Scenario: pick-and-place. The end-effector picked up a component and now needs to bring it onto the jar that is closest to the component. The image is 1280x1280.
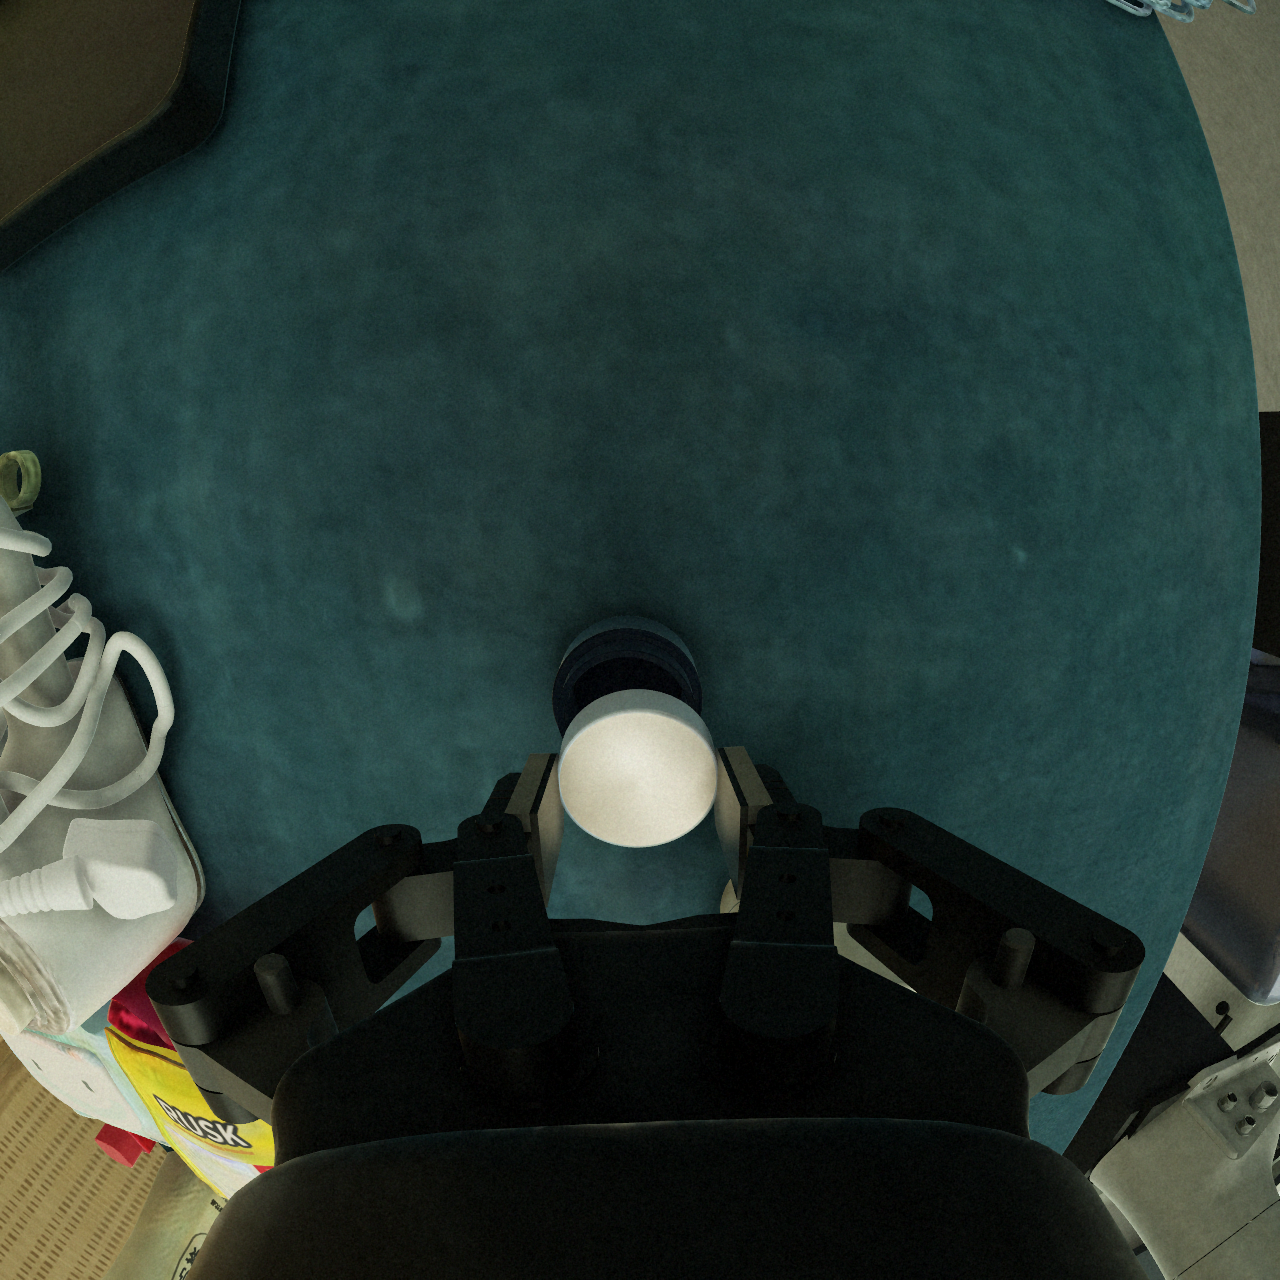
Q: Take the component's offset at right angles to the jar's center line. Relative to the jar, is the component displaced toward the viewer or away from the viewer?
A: Away from the viewer
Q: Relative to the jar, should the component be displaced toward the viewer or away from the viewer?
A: Toward the viewer
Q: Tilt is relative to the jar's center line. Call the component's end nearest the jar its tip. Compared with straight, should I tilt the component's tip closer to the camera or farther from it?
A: Farther from the camera.
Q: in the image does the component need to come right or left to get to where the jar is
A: left
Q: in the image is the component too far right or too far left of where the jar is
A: too far right
